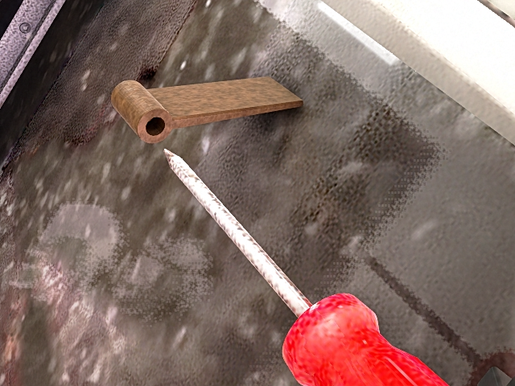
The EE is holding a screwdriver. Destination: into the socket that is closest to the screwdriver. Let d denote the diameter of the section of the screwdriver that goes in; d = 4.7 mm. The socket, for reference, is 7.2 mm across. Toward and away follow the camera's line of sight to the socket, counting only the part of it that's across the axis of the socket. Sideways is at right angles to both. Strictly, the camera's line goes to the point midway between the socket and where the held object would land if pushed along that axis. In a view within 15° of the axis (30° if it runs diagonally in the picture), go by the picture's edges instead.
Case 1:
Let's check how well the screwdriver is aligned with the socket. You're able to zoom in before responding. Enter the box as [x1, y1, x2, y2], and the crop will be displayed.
[120, 110, 220, 210]
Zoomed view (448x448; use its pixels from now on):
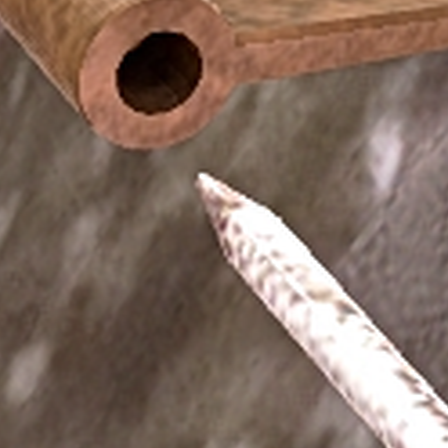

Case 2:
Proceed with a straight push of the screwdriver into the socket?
No. Shift the screwdriver 3 mm right and 1 mm to the near side. Then guide it straight in.

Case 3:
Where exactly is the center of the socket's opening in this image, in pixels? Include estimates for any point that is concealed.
(159, 73)

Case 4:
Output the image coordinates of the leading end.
(203, 181)

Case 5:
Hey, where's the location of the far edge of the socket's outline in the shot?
(185, 102)

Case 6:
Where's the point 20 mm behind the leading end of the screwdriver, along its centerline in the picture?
(317, 314)

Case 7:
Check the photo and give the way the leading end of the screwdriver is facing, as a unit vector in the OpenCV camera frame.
[-0.51, -0.52, 0.69]

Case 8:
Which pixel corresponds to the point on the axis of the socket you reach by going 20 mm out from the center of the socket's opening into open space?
(266, 189)

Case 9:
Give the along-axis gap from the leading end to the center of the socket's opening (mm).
12

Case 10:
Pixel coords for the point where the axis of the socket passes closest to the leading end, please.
(223, 142)

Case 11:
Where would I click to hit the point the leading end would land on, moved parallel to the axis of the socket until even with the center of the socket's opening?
(140, 110)

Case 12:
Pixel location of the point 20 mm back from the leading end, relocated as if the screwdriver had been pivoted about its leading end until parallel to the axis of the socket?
(317, 310)
